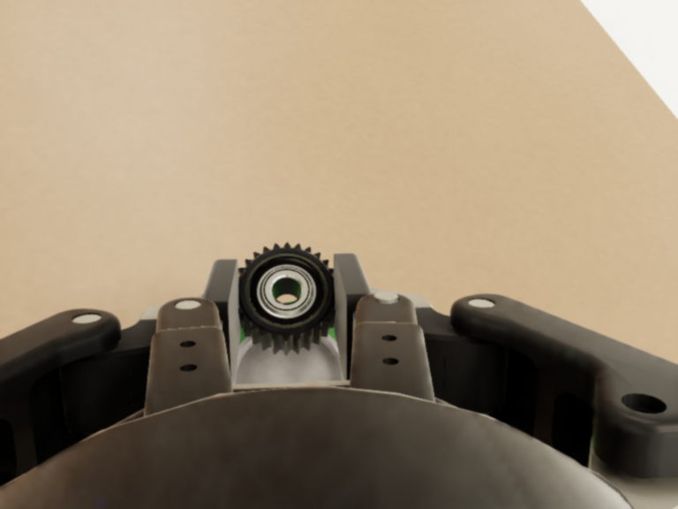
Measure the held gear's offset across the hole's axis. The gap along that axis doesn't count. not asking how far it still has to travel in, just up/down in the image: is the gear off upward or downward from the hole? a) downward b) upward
b
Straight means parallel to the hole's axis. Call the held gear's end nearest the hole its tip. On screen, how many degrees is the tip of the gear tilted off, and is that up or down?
6.5°, down
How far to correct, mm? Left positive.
-1.2 mm
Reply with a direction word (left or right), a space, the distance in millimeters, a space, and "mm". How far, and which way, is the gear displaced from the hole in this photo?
left 1.2 mm
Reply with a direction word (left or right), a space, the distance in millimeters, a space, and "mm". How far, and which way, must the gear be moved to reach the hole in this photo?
right 1.2 mm
